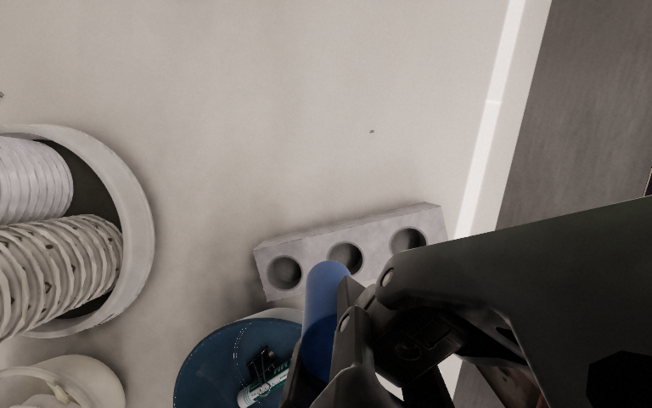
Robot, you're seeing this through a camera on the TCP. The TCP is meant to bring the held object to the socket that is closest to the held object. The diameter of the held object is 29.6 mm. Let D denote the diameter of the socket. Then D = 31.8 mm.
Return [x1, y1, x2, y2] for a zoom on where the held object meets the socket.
[270, 200, 410, 340]
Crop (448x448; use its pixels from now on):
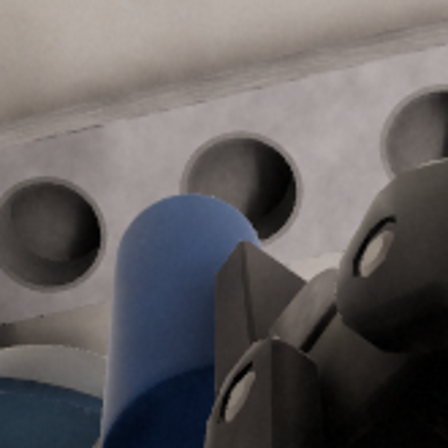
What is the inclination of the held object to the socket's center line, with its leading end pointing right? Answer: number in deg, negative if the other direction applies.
-6
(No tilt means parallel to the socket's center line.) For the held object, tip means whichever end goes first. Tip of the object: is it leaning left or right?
Left.
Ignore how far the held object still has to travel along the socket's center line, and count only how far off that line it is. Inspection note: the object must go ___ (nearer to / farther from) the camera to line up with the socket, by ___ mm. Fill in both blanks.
Farther from, 8 mm
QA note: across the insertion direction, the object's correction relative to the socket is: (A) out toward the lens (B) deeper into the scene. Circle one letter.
B
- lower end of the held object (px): (189, 264)
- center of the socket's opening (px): (241, 191)
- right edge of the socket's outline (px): (296, 192)
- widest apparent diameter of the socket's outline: 111 px
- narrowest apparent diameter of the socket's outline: 106 px
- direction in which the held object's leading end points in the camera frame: [-0.05, -0.10, 0.99]
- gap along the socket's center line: 66 mm
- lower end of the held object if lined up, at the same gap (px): (250, 302)
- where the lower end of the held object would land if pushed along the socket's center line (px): (198, 164)
